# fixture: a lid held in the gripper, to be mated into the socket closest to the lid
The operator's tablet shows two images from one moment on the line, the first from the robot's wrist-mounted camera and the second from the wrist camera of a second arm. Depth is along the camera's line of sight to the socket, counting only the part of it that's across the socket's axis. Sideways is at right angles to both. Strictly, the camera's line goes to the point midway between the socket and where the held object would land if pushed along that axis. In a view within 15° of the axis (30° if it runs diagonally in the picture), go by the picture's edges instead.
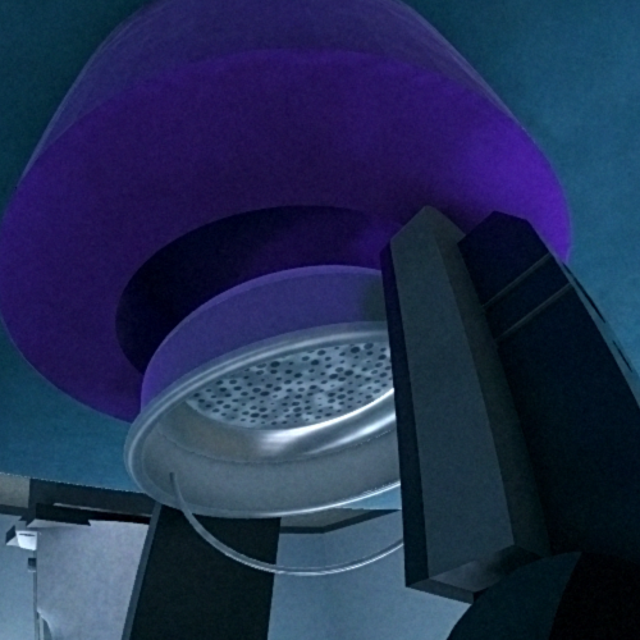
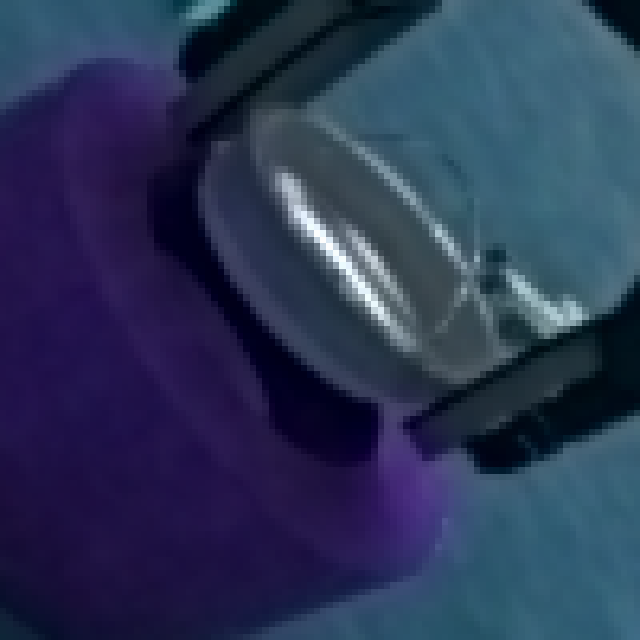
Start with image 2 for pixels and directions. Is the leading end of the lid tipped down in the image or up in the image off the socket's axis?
down
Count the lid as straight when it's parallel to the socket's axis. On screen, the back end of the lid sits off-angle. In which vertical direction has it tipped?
Up
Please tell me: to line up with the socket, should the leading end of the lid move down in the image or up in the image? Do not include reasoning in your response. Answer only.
down
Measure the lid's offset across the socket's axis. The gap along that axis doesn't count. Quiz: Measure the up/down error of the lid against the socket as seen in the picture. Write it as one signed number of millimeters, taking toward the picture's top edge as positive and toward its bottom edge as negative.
+1.0 mm
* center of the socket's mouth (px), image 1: [290, 337]
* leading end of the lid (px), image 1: [301, 365]
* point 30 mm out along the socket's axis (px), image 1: [312, 531]
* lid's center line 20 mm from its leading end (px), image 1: [330, 489]
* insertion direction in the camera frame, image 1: [-0.11, -0.90, 0.41]
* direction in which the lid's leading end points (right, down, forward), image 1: [-0.19, -0.85, 0.50]
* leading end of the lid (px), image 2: [299, 290]
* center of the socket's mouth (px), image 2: [270, 309]
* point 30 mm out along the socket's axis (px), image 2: [451, 235]
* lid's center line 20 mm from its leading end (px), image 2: [410, 225]
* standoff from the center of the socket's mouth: 5.3 mm
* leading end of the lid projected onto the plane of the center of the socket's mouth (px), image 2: [268, 303]
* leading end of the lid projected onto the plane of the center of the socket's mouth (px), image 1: [298, 335]
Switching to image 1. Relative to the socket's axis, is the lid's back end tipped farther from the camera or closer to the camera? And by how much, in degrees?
5 degrees closer
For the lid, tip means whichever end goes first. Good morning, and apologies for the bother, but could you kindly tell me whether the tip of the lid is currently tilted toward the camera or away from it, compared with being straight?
Away
